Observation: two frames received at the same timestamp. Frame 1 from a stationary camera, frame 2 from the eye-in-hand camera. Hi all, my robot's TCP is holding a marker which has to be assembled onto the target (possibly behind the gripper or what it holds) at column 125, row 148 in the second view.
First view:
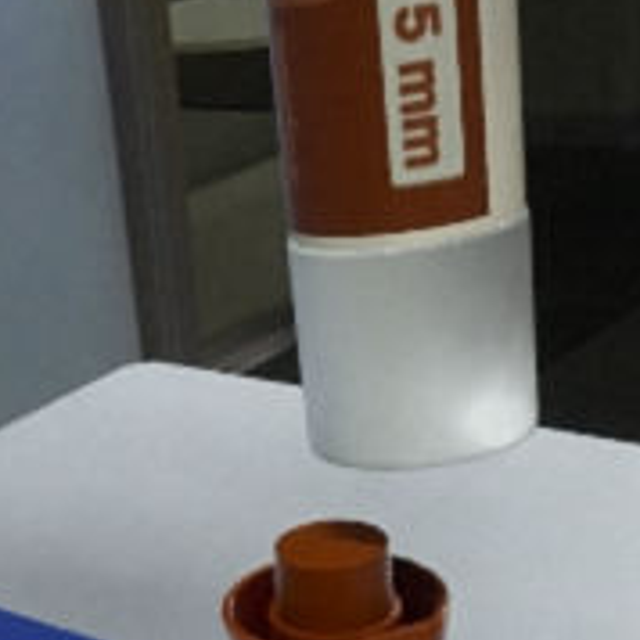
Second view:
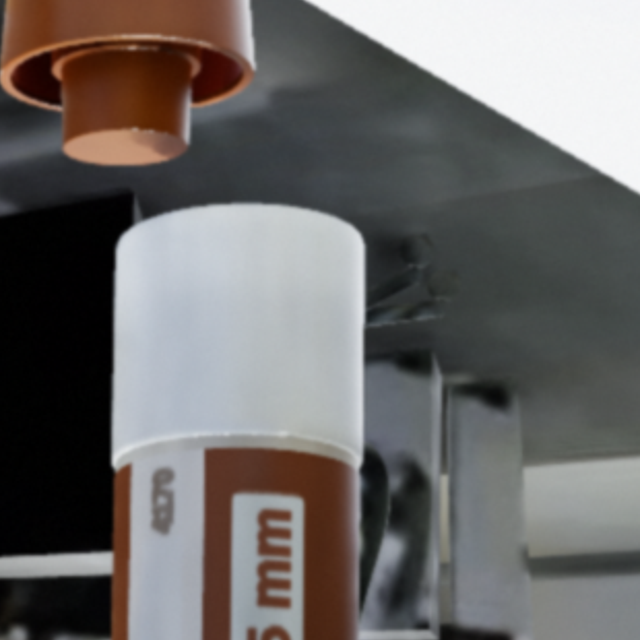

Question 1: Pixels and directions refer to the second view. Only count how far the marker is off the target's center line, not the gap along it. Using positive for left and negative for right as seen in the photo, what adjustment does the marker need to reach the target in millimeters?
+8.3 mm

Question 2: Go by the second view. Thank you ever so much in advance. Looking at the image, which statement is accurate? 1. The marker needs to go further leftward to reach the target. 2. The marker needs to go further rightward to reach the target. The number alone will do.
1

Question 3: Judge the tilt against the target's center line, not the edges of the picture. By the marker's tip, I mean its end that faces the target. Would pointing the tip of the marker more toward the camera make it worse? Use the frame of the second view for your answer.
No

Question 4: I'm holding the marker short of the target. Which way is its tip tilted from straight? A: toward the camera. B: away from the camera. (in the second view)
B
